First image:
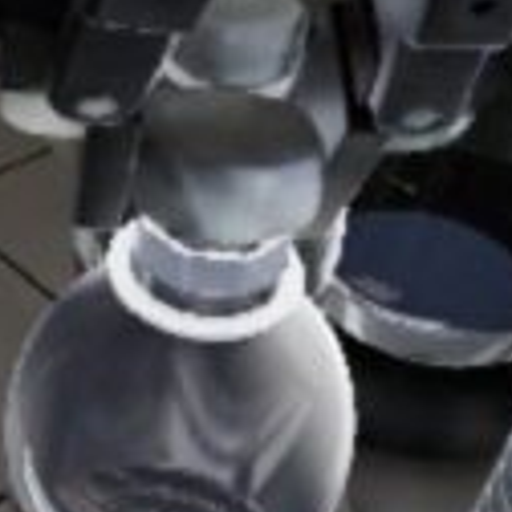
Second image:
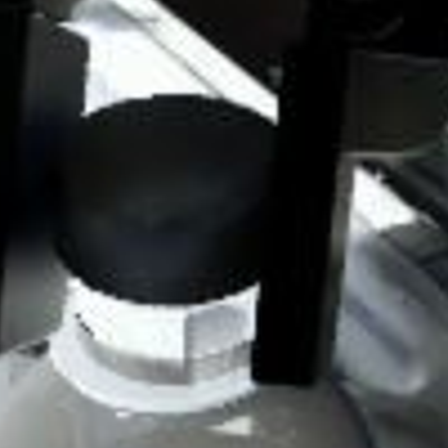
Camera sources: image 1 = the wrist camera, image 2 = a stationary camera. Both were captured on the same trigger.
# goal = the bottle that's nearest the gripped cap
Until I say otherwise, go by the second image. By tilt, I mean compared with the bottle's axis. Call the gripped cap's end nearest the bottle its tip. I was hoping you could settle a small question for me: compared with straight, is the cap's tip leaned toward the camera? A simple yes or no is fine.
No
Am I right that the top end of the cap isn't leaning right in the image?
Yes
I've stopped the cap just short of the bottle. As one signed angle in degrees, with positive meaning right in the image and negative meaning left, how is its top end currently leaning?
-3°
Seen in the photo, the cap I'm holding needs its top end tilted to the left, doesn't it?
No
